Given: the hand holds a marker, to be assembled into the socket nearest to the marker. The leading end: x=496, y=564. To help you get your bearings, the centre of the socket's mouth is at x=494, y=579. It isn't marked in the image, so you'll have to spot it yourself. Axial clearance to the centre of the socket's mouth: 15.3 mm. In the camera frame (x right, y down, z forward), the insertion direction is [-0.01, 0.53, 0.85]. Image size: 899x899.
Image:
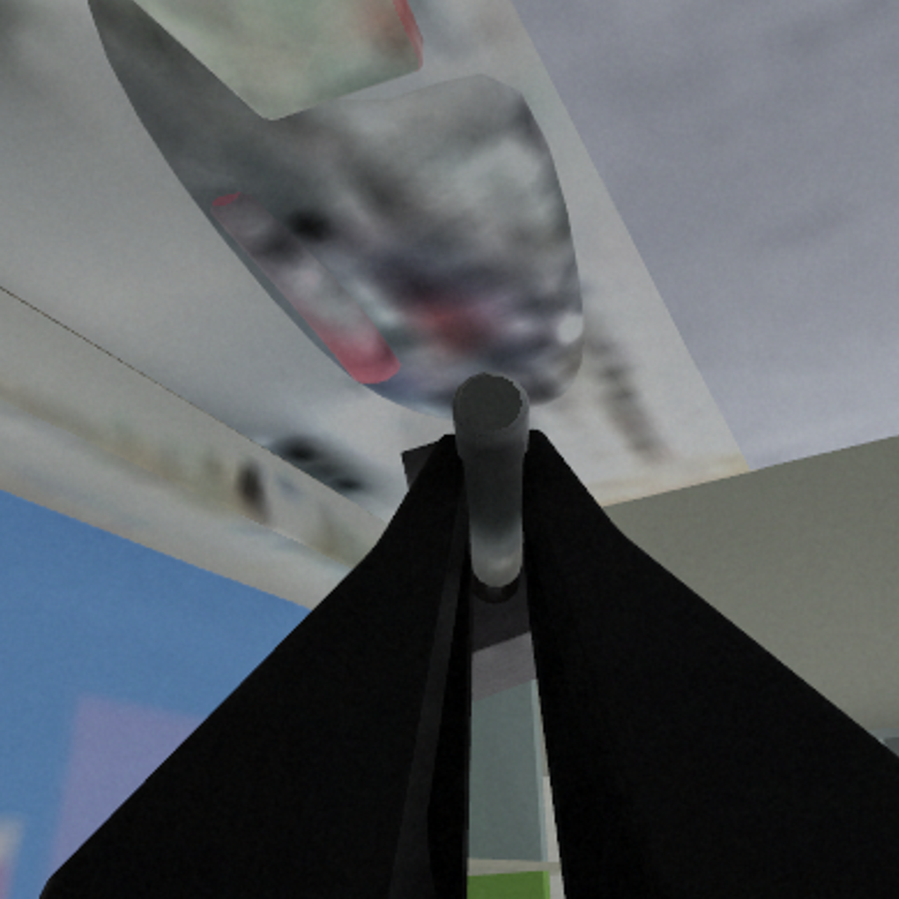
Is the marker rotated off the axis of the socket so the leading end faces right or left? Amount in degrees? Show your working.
Leading end at x=496, y=564
50 mm back along its center line: x=492, y=455
If it were straight, that would be at x=496, y=431
The difference has a component of 4.3 px left
At about 7.51 px/mm, that's 4.3 / 7.51 = 0.6 mm
Its back end leans asin(0.6 / 50) = 1° that way, so its leading end points right
Final answer: right, 1°
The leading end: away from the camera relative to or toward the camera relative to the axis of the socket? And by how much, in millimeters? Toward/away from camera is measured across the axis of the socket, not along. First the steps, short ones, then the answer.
Leading end at x=496, y=564, socket at x=494, y=579
Gap along the axis ≈ 15.3 mm
Pushed straight in, it lands at x=496, y=590
Its miss has a component of 11.9 px toward the camera
Scale that way ≈ 4.78 px/mm
Offset = 11.9 / 4.78 = 2.5 mm
Final answer: toward, 2.5 mm
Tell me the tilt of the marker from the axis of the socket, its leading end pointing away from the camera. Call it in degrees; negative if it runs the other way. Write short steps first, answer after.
If it were straight, the marker would be seen about 20° from end-on
It's seen about 16° from end-on
Its back end leans 20 - 16 = 4° toward the camera, so its leading end points away from the camera
Final answer: +4
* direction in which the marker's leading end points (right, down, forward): [0.00, 0.47, 0.88]
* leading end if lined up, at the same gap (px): x=494, y=551
